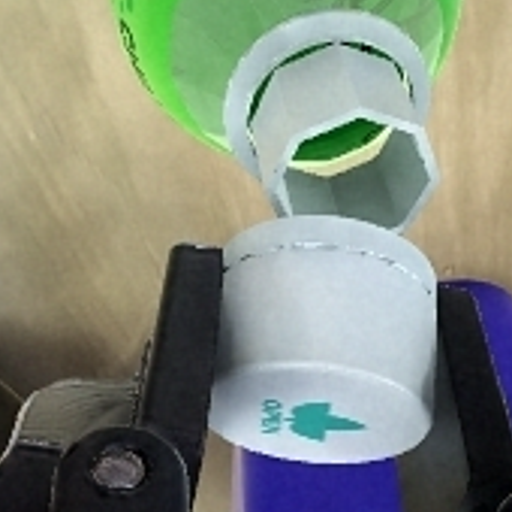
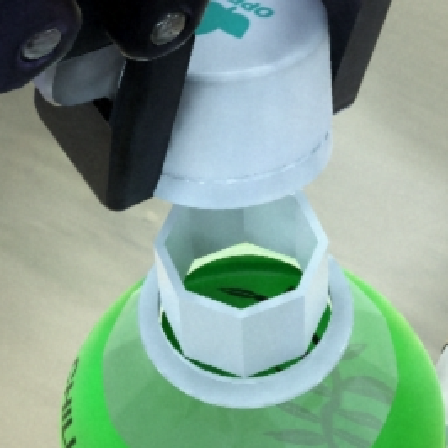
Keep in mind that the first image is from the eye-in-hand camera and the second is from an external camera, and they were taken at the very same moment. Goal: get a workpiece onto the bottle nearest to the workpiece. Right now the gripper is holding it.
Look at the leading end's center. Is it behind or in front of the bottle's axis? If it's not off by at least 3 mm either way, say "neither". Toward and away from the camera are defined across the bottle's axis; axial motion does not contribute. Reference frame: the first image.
behind
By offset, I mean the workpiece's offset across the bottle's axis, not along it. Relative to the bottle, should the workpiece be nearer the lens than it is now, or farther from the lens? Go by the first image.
Nearer
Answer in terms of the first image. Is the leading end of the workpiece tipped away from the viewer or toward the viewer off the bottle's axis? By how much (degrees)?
12° toward
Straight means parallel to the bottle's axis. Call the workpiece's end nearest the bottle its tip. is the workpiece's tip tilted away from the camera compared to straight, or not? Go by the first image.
no
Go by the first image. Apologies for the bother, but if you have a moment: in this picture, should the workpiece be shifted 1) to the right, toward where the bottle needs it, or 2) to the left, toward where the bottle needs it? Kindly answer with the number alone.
1
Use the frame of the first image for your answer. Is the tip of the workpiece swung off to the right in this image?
Yes.
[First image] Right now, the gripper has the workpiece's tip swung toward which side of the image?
Right
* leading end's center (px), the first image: (325, 279)
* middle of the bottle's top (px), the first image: (353, 185)
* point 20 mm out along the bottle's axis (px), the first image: (386, 284)
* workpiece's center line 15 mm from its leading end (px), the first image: (316, 379)
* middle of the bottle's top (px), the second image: (241, 242)
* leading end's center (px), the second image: (225, 147)
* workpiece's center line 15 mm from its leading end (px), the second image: (219, 54)
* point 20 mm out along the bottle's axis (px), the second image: (237, 160)
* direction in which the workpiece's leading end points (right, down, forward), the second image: [0.03, 0.77, 0.64]
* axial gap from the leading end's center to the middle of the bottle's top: 0.97 cm
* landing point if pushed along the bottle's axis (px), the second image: (228, 187)
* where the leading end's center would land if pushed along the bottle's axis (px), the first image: (313, 233)
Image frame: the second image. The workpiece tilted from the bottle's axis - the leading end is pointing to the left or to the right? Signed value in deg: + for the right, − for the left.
0
